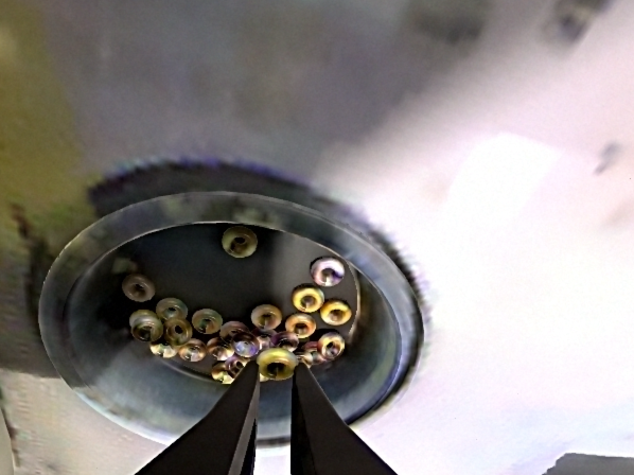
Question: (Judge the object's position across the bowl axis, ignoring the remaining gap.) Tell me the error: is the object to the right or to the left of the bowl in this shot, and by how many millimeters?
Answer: To the right, 12 millimeters
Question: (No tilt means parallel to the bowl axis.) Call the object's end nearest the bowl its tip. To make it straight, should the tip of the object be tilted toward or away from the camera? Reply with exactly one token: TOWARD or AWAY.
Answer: AWAY
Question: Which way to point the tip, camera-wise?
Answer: Away from the camera.
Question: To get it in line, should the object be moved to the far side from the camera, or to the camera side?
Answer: To the far side from the camera, 18 mm.
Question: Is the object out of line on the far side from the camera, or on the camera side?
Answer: On the camera side, 18 mm.
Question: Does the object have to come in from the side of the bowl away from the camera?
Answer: No
